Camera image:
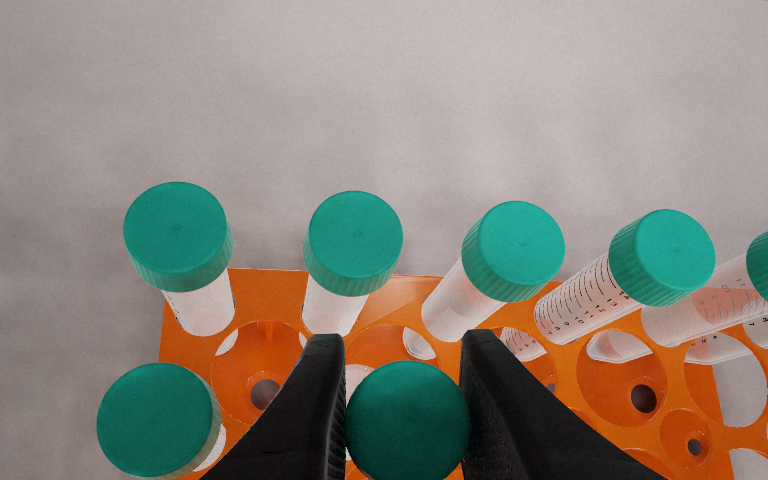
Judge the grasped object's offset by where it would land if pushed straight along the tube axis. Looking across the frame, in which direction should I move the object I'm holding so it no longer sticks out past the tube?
To the left.
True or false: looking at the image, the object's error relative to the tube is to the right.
True
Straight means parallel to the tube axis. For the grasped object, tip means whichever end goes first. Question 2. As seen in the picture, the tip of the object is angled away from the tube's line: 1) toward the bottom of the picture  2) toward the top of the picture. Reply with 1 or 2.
2
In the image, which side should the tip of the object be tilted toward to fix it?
Left
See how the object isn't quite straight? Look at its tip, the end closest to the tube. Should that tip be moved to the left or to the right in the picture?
Left
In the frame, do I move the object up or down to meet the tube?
up
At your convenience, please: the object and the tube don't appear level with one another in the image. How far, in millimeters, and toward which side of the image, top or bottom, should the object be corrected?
Toward the top, 4.0 mm
